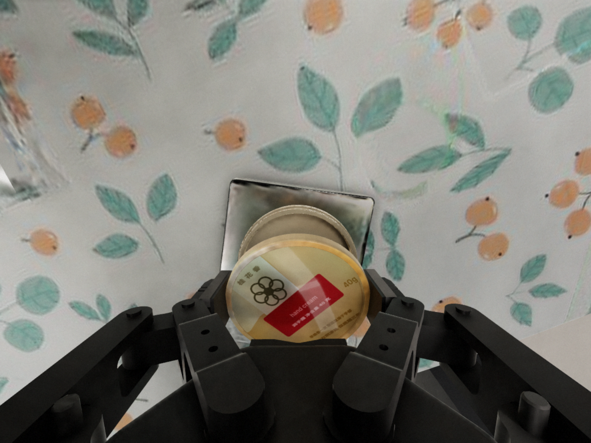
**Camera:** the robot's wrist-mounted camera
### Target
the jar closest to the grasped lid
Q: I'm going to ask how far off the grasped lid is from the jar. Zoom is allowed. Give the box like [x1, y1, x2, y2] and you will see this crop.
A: [170, 150, 420, 400]
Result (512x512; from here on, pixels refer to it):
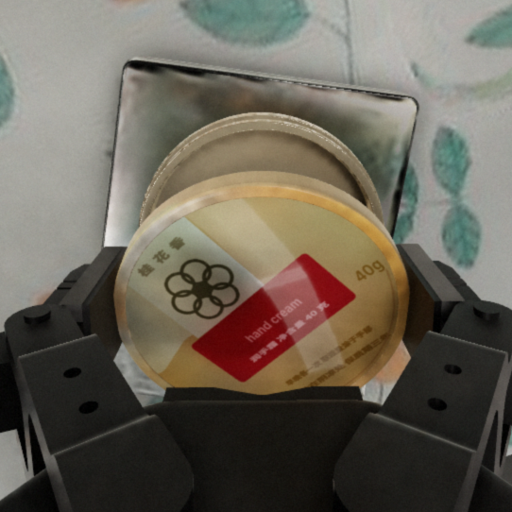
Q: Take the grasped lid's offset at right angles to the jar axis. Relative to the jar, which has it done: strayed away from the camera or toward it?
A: away
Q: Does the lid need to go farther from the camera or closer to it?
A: Closer to the camera, by 9.0 mm.
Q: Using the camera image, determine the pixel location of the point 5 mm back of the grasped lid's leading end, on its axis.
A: (261, 309)
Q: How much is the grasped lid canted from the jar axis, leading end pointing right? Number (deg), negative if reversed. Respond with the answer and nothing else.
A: 0.6
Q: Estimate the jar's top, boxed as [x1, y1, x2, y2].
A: [137, 121, 385, 359]
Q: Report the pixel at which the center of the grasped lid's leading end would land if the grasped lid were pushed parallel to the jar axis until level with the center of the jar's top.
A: (260, 274)
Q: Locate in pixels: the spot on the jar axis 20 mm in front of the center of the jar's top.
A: (263, 272)
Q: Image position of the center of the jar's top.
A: (261, 244)
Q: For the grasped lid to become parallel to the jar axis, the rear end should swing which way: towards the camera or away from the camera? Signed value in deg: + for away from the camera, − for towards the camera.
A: -14.6
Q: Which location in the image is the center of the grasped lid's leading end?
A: (261, 296)
